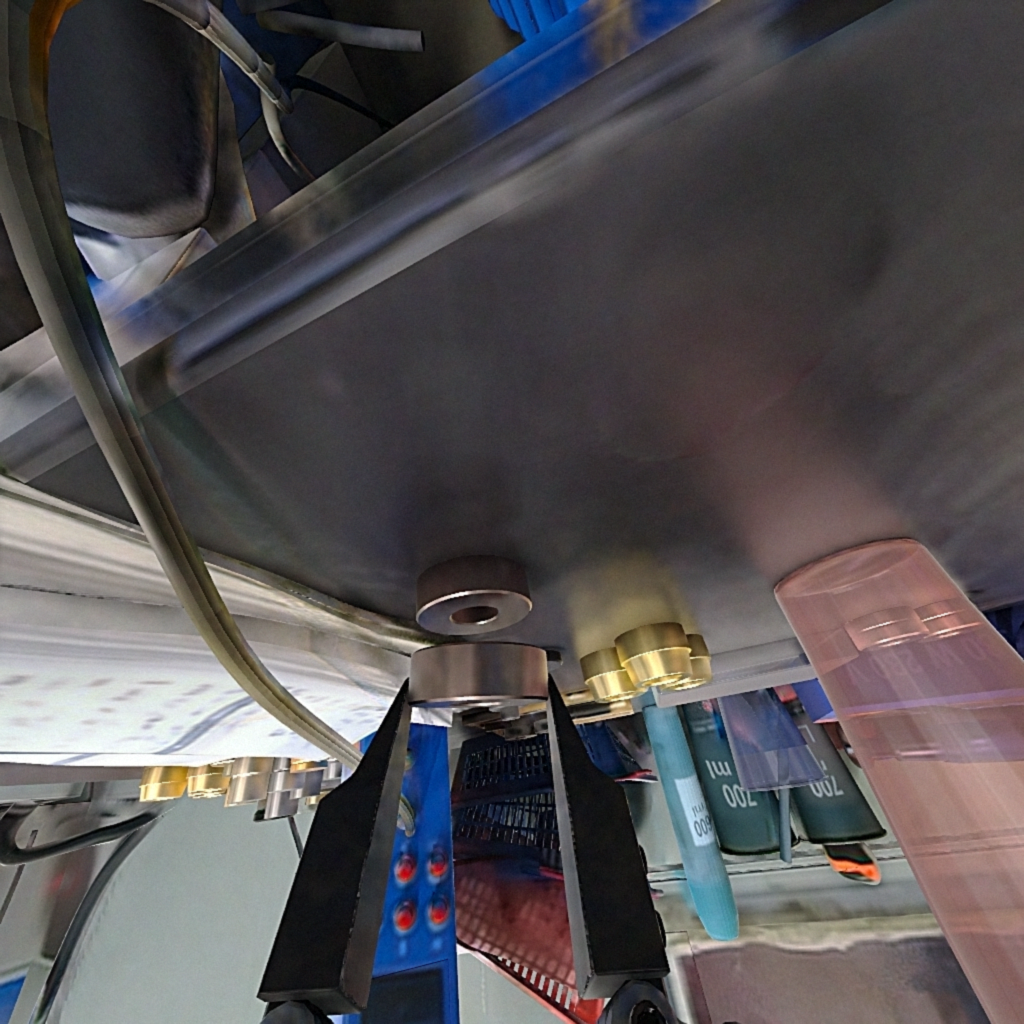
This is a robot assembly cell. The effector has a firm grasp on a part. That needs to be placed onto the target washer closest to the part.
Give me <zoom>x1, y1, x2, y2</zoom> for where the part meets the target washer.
<zoom>360, 500, 580, 720</zoom>
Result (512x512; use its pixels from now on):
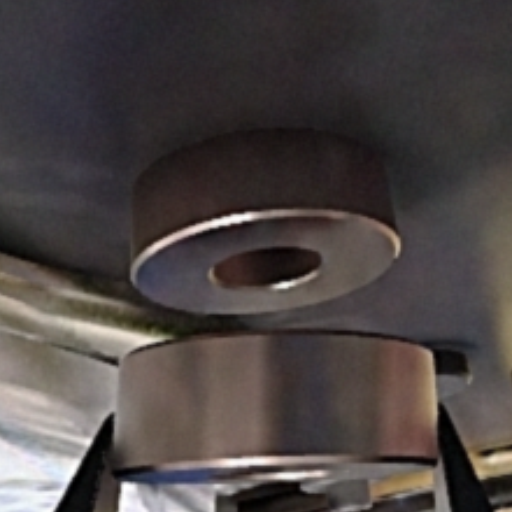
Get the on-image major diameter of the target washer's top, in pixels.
273
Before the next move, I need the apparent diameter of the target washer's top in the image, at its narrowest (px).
97
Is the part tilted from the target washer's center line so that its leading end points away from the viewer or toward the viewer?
toward
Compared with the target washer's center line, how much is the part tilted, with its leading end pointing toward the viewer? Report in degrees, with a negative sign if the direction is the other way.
6
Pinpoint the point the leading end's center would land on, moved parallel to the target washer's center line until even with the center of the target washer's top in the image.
(267, 241)
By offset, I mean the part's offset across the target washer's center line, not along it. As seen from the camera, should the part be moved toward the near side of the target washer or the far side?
far
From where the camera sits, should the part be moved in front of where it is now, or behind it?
behind
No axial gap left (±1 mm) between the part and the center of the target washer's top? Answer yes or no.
no
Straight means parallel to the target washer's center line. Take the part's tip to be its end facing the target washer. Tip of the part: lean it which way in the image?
Left
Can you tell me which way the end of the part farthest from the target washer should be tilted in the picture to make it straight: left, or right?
Right
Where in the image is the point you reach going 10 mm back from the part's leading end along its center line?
(277, 443)
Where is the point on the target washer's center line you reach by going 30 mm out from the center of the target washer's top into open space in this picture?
(288, 493)
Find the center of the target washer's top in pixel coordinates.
(268, 270)
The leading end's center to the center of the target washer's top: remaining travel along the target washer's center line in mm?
15.8 mm
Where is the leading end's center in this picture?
(278, 358)
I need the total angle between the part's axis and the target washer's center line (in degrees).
8
